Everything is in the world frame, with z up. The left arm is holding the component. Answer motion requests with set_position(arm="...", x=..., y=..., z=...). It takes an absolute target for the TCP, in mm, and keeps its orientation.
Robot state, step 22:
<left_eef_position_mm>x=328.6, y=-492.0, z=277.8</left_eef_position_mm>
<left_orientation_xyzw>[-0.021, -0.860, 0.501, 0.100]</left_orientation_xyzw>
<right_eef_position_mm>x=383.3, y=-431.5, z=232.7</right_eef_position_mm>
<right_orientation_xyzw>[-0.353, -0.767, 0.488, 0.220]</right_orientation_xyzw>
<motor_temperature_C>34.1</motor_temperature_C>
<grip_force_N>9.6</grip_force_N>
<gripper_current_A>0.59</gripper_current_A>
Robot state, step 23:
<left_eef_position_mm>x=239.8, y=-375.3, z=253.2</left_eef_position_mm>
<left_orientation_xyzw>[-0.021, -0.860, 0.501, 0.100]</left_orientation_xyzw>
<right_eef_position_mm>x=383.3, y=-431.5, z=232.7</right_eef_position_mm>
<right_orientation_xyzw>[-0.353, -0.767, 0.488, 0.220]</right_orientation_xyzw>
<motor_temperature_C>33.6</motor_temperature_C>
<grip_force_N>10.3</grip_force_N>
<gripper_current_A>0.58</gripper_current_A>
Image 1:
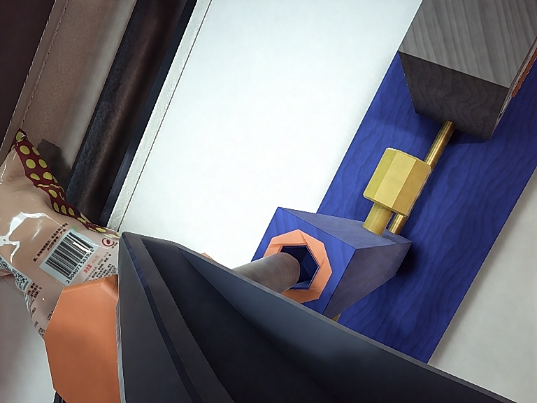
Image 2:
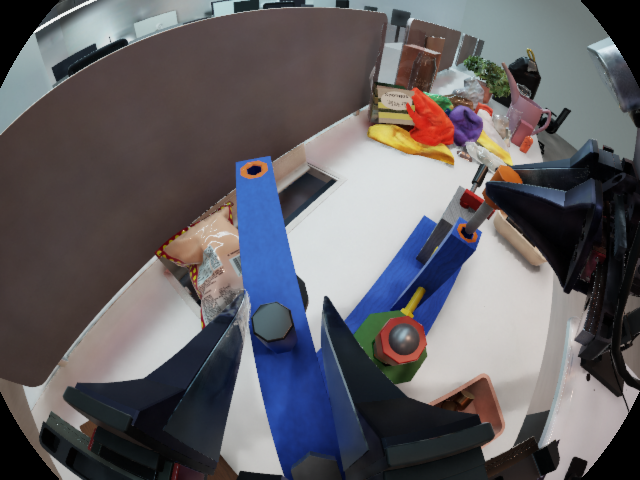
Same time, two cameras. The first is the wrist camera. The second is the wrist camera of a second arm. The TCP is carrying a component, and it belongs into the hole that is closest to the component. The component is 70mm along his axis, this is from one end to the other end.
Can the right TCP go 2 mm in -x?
set_position(arm="right", x=381.3, y=-431.5, z=232.7)
